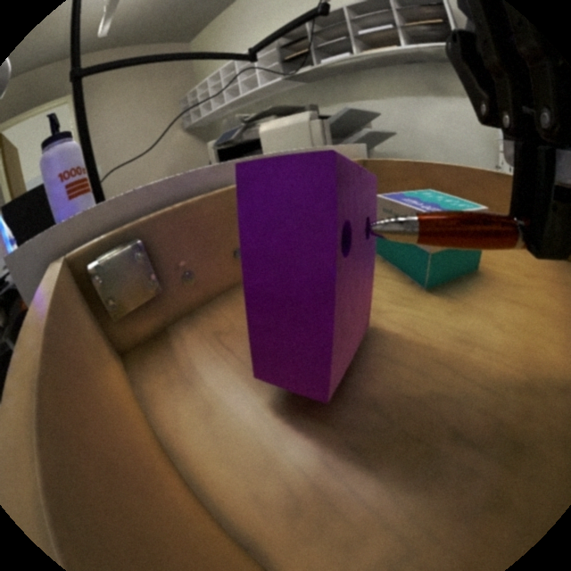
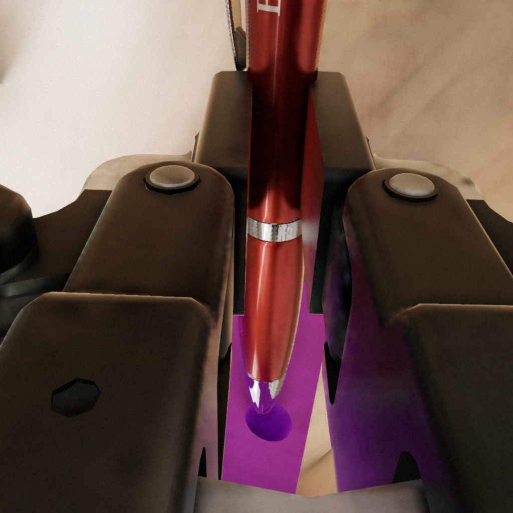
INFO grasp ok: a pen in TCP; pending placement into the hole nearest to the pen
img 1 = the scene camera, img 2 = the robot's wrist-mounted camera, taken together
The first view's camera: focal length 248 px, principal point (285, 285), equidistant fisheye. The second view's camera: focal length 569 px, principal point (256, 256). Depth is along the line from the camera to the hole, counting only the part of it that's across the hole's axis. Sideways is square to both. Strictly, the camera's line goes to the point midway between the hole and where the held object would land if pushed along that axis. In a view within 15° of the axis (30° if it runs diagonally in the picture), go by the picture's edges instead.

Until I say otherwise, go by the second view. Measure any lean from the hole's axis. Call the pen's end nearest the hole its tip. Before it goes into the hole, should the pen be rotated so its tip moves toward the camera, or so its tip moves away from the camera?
It should be rotated so its tip moves toward the camera.
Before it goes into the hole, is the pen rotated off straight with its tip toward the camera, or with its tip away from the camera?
It's rotated with its tip away from the camera.
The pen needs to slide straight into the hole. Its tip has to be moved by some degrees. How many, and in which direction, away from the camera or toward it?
5.2 degrees, toward the camera.
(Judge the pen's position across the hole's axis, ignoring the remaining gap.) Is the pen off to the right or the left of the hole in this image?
The left
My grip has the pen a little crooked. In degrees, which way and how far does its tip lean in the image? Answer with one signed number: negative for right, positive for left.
-13.1°
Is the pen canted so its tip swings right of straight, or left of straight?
Right
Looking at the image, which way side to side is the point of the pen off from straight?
Right
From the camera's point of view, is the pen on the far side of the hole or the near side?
The near side
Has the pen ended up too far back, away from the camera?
No
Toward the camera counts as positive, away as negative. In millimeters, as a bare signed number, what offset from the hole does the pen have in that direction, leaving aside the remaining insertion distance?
3.8
